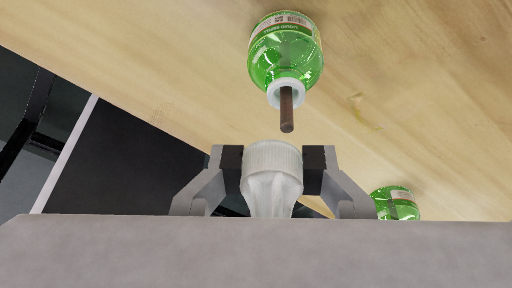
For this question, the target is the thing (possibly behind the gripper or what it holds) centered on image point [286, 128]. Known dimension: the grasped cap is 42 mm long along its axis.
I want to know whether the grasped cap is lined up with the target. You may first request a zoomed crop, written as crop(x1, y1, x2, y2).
crop(210, 110, 330, 230)
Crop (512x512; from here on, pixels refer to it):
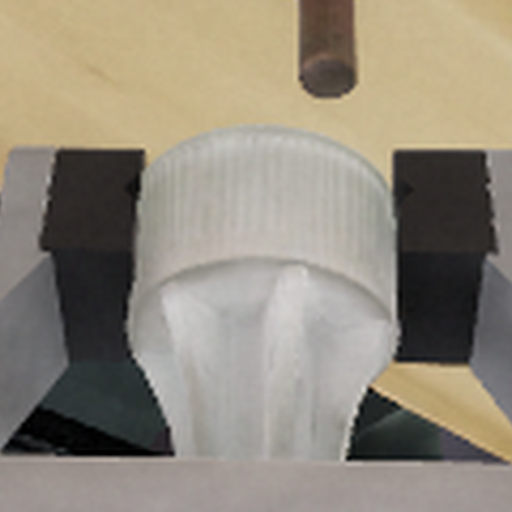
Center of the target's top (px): x=328, y=81
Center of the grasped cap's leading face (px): x=263, y=210
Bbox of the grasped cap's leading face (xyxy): [132, 121, 394, 288]
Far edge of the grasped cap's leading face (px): x=266, y=288
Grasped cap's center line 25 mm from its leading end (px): x=260, y=406
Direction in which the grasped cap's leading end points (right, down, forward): [0.04, -0.75, 0.67]
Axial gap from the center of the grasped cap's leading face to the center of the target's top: 18 mm
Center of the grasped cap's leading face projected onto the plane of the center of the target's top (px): x=264, y=90
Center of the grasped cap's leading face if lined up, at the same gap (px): x=331, y=201

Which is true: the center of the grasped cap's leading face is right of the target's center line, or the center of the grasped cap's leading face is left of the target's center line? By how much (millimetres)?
Left, 7 mm

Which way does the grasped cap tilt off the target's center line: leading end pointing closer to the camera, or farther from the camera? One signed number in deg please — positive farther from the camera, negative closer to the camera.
+1
